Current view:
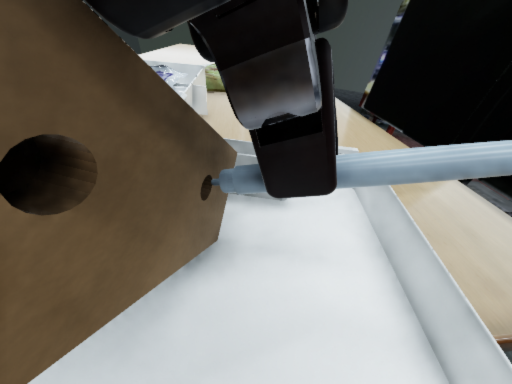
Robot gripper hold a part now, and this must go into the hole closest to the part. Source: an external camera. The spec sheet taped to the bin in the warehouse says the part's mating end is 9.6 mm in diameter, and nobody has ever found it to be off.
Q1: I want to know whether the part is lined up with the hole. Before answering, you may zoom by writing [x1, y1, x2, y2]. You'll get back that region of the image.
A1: [190, 120, 290, 220]
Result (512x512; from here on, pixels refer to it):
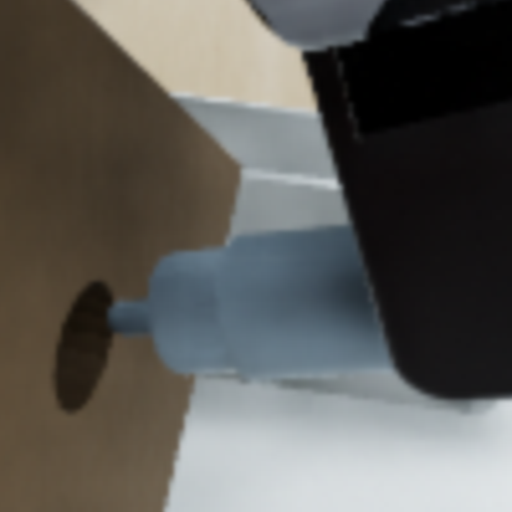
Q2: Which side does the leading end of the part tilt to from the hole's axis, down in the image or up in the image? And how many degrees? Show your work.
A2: Leading end at [109, 319]
20 mm back along its center line: [338, 301]
If it were straight, that would be at [346, 375]
The difference has a component of 66.8 px up in the image
At about 13.04 px/mm, that's 66.8 / 13.04 = 5.1 mm
Its tail end leans asin(5.1 / 20) = 15° that way, so its leading end points down in the image
Answer: 15° down
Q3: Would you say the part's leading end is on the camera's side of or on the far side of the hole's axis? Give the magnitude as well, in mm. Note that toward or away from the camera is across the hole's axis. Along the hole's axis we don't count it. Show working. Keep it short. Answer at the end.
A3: Leading end at [109, 319], hole at [85, 347]
Gap along the axis ≈ 1.1 mm
Pushed straight in, it lands at [96, 316]
Its miss has a component of 3.2 px away from the camera
Scale that way ≈ 4.67 px/mm
Offset = 3.2 / 4.67 = 0.7 mm
Answer: 0.7 mm to the far side
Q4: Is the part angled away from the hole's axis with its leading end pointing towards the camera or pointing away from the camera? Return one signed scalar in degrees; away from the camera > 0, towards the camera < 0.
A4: 15
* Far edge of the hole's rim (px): [109, 351]
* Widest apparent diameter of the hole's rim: 136 px
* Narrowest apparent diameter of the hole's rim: 52 px
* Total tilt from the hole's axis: 21°
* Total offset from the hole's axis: 2.7 mm
